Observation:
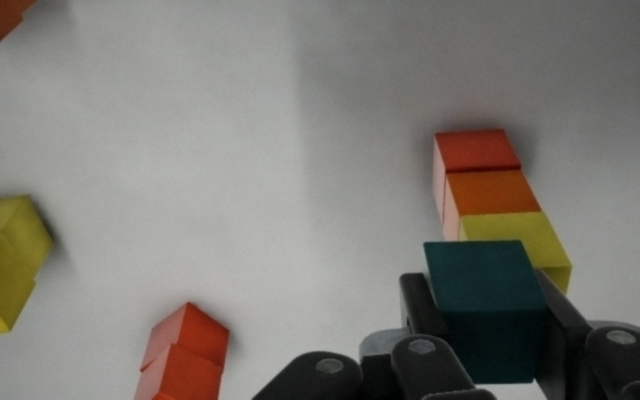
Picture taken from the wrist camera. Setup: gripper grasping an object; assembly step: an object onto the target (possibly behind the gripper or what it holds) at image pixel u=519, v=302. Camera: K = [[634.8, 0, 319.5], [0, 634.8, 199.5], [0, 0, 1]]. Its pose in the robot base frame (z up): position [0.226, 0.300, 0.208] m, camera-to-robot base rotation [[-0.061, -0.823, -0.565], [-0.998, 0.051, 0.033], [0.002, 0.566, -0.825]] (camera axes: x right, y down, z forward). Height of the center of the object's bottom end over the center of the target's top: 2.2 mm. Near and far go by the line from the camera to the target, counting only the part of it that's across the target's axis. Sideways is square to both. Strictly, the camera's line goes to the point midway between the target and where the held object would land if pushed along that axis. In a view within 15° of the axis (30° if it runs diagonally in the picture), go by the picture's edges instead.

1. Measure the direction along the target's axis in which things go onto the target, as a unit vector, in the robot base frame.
[0.00, 0.00, -1.00]
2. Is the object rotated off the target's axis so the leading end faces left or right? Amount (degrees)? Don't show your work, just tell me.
0°
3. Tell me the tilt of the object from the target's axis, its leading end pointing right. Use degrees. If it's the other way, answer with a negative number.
0
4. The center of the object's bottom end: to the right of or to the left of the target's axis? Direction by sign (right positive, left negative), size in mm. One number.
-11.3
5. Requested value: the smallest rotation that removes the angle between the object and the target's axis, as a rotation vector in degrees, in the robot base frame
[0, -1, 0]
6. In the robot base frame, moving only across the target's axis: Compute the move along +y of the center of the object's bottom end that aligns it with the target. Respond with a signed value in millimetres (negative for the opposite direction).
-16.1
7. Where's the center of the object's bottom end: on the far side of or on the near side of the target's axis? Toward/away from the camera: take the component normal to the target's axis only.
Near side
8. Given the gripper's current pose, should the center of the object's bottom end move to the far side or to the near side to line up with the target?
Far side
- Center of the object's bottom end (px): (466, 277)
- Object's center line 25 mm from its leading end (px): (487, 347)
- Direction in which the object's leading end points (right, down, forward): [-0.01, -0.56, 0.83]
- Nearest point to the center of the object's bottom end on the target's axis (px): (522, 308)
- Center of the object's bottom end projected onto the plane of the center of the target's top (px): (465, 272)
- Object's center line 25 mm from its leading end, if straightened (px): (487, 348)
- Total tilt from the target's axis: 1°
